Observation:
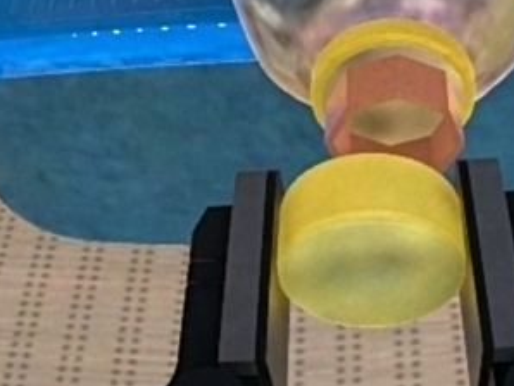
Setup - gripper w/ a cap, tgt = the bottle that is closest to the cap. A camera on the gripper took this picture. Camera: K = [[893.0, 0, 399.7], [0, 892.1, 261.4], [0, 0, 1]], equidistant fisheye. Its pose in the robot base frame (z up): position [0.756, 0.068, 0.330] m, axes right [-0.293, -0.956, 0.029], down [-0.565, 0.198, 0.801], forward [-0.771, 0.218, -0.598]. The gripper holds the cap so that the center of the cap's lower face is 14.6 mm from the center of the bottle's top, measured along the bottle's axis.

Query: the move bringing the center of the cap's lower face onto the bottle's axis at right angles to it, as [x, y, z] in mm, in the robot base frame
[-0.5, -4.4, 0.0]

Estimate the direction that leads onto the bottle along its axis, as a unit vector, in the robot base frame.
[0.00, 0.00, -1.00]

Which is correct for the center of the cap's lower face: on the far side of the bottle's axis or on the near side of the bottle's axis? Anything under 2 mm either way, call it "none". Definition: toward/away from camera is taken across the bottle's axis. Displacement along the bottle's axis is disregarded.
none

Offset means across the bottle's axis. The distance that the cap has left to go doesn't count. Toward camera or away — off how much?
0.8 mm away from the camera.

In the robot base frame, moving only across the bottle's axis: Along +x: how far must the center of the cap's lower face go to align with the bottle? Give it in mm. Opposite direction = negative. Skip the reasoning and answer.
-0.5

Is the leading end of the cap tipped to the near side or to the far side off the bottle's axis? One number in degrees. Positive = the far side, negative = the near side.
0
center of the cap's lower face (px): [370, 211]
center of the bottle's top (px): [395, 143]
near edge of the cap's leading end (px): [368, 148]
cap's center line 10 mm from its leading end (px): [371, 260]
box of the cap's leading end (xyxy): [280, 148, 460, 264]
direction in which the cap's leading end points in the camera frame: [-0.03, -0.80, 0.60]
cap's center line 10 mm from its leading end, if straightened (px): [371, 260]
